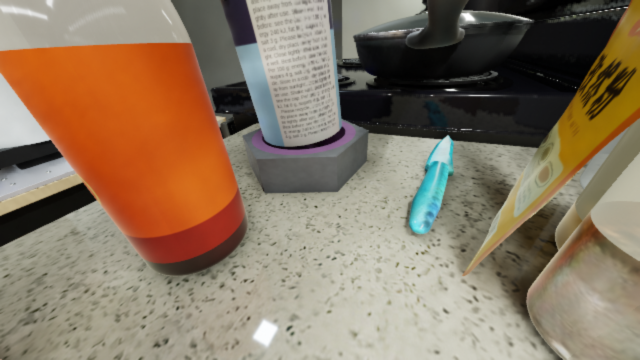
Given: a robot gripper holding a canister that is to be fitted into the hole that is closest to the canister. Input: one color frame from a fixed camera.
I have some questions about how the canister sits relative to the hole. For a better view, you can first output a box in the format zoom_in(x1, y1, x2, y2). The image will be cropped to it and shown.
zoom_in(180, 0, 400, 220)
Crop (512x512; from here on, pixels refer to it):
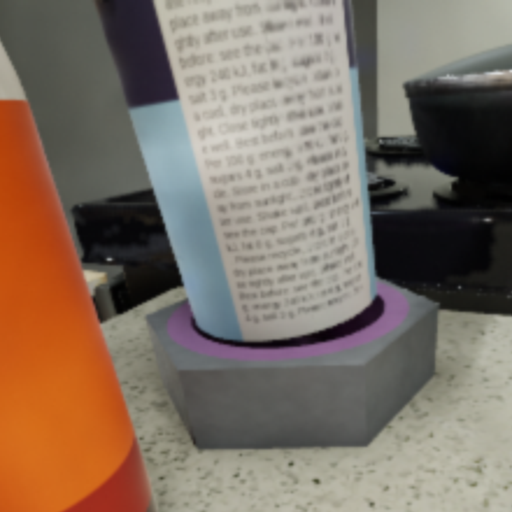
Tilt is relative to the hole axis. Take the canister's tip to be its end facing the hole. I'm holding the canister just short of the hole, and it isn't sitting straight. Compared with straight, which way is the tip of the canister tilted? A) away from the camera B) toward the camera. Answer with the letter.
A
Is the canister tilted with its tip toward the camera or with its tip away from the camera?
It's tilted 3° with its tip away from the camera.
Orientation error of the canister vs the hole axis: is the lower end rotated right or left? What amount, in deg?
right, 5°
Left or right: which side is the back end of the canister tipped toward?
Left
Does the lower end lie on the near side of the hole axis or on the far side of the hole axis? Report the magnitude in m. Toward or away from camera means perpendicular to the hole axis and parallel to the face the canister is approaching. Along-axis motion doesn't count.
Can't tell exactly from this view: probably between 0.0040 m to the near side and 0.0090 m to the far side. I'd look again from closer, or from another side.
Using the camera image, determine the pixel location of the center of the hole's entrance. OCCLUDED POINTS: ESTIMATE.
[288, 308]
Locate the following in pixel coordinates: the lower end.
[285, 298]
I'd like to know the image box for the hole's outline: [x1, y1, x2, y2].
[191, 280, 385, 348]
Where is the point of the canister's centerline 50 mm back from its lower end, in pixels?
[263, 181]
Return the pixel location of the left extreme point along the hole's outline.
[191, 317]
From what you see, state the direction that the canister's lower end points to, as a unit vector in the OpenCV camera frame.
[0.14, 0.81, 0.57]
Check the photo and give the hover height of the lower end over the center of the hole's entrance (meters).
0.0041 m
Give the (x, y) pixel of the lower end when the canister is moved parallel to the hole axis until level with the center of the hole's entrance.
[286, 307]
